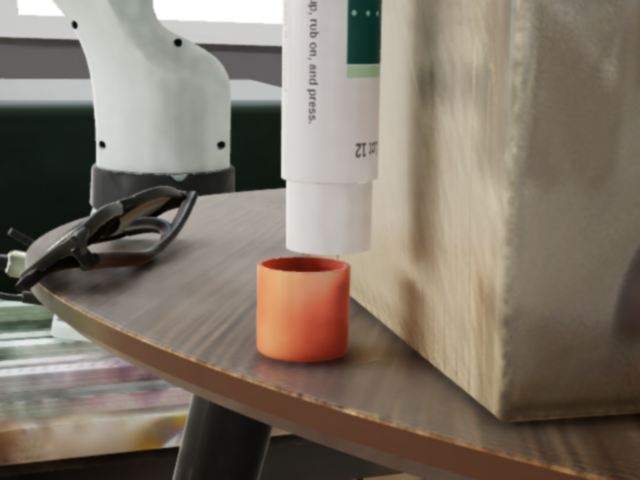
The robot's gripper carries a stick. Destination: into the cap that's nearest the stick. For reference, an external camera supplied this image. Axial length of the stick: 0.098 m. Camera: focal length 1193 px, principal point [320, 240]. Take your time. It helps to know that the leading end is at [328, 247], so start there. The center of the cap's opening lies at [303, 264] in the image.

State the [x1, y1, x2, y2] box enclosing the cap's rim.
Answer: [261, 257, 346, 272]

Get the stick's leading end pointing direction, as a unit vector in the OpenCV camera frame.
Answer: [-0.01, 0.98, 0.17]

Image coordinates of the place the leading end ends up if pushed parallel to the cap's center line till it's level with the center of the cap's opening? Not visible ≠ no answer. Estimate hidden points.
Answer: [328, 269]

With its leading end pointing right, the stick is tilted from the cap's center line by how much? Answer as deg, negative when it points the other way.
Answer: 0

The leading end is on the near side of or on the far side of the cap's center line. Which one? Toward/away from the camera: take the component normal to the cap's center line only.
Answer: Near side

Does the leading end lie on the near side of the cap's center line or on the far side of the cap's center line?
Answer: Near side
